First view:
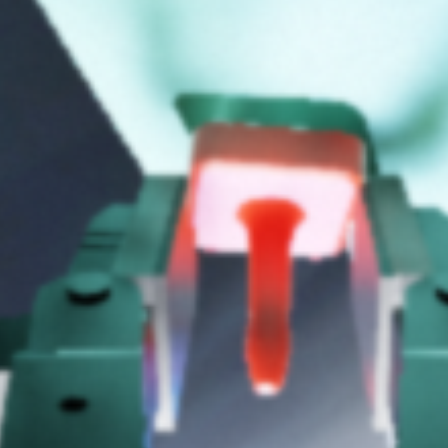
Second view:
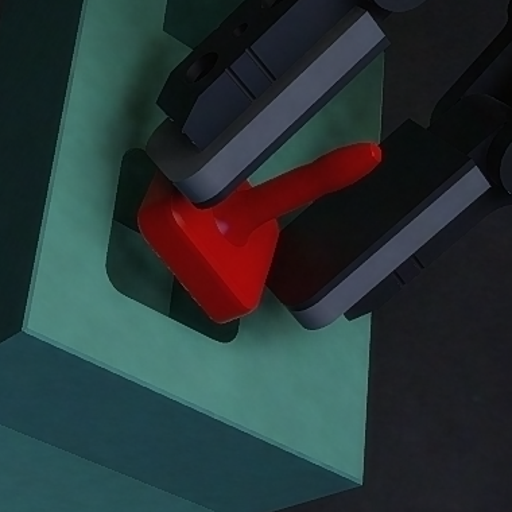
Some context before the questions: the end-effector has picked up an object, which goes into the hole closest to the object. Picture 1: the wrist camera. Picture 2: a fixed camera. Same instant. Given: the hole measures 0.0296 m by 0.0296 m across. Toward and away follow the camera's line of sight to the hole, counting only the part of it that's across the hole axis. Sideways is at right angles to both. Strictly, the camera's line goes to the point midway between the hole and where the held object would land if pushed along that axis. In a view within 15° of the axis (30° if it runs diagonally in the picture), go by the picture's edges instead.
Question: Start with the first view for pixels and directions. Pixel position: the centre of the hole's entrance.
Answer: (281, 147)

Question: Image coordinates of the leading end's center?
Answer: (271, 171)

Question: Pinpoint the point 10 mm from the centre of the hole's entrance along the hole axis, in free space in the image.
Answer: (269, 204)

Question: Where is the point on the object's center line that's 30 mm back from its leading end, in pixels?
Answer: (268, 349)

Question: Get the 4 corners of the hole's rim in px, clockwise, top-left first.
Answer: (165, 91), (361, 100), (386, 197), (216, 185)

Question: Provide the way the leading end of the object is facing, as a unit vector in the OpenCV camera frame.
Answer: [0.00, -0.75, 0.66]

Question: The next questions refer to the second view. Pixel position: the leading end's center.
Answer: (193, 234)

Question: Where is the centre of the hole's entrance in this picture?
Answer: (181, 245)

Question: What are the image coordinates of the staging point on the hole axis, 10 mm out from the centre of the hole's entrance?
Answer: (218, 223)

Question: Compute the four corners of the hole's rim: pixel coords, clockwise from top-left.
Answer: (125, 138), (250, 210), (236, 350), (101, 284)

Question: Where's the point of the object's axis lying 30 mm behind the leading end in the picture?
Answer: (342, 167)

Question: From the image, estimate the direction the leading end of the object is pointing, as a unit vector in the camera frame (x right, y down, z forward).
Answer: [-0.74, 0.27, 0.61]

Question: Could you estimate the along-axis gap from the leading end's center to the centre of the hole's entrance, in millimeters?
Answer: 4 mm

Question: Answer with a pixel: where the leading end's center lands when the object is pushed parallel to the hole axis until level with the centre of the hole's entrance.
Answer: (177, 243)

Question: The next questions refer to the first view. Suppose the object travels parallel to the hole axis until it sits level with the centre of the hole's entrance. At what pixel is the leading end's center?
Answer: (276, 147)

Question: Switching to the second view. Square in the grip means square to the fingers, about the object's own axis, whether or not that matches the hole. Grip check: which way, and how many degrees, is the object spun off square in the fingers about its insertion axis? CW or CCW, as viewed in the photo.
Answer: CW 7.0°

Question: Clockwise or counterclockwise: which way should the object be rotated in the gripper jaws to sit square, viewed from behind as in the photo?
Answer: Counterclockwise

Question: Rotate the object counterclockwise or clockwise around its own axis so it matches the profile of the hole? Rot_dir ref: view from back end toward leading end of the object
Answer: counterclockwise

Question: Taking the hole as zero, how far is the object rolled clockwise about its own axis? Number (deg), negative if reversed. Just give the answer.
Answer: +18.7

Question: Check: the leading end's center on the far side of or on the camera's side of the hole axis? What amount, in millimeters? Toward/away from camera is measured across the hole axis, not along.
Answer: camera's side, 1 mm

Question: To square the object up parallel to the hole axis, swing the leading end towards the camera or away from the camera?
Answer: away

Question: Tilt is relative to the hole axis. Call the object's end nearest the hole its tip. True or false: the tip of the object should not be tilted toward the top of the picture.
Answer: True

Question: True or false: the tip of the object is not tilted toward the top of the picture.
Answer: False
